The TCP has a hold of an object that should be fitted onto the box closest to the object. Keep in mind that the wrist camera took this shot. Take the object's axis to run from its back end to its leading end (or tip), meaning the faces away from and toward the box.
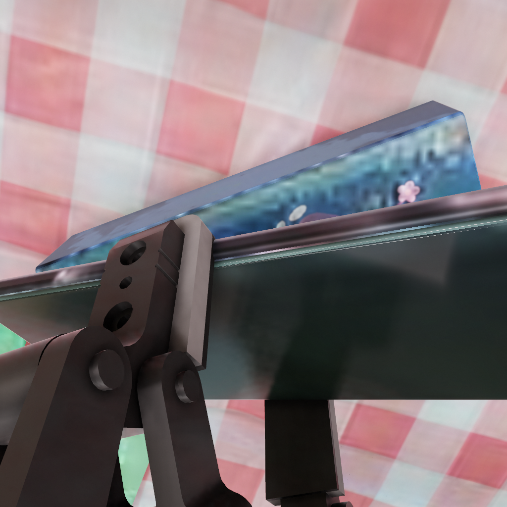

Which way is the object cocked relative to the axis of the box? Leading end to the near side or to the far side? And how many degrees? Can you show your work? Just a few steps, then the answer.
If it were straight, the object would be seen about 31° from end-on
It's seen about 61° from end-on
Its back end leans 61 - 31 = 30° to the far side, so its leading end points to the near side
=> 30° to the near side
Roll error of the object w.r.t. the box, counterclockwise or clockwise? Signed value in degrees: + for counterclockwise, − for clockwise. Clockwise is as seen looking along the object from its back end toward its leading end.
1
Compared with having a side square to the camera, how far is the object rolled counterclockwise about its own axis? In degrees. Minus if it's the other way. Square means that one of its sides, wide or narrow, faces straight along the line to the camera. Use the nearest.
34
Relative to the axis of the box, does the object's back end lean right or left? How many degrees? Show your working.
Leading end at x=249, y=321
10 mm back along its center line: x=242, y=352
If it were straight, that would be at x=246, y=341
The difference has a component of 2.9 px left
At about 3.66 px/mm, that's 2.9 / 3.66 = 0.8 mm
Its back end leans asin(0.8 / 10) = 5° that way, so its leading end points right
=> 5° left
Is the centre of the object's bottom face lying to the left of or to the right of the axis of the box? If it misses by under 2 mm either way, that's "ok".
ok
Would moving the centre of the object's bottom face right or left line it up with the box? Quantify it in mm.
0.3 mm right
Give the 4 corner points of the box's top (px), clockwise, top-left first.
x=32, y=270, x=466, y=112, x=500, y=266, x=102, y=384
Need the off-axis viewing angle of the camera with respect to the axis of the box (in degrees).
25
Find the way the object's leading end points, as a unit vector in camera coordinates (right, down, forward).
[0.20, -0.77, 0.60]
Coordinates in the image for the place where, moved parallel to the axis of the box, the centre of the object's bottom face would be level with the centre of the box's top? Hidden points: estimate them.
x=257, y=267
